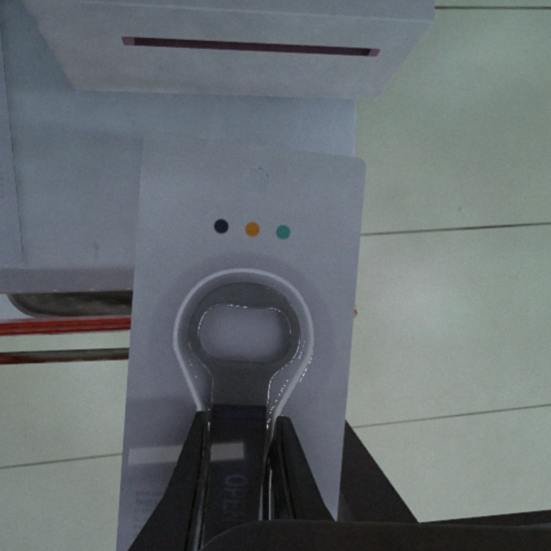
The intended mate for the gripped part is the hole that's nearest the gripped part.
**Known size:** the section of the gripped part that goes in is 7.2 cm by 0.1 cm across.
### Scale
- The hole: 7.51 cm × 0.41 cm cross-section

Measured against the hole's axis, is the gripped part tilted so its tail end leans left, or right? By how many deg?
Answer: left, 6.3°
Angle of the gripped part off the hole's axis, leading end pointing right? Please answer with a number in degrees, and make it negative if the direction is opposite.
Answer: 6.3
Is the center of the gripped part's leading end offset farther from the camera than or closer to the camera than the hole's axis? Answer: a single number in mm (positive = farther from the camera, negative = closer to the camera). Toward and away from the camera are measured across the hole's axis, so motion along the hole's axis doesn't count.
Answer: 2
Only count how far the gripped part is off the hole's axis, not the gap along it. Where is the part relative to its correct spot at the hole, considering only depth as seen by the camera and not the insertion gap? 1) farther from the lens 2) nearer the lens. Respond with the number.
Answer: 1
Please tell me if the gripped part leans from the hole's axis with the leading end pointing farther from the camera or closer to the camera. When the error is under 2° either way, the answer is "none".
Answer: closer
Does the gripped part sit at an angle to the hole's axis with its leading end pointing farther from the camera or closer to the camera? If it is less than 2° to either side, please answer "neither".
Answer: closer
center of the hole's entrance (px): [255, 47]
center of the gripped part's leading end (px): [258, 145]
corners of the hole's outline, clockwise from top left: [132, 37], [371, 48], [367, 55], [134, 45]
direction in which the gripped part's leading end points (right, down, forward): [0.08, -1.00, -0.03]
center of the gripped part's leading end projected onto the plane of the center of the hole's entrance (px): [255, 51]
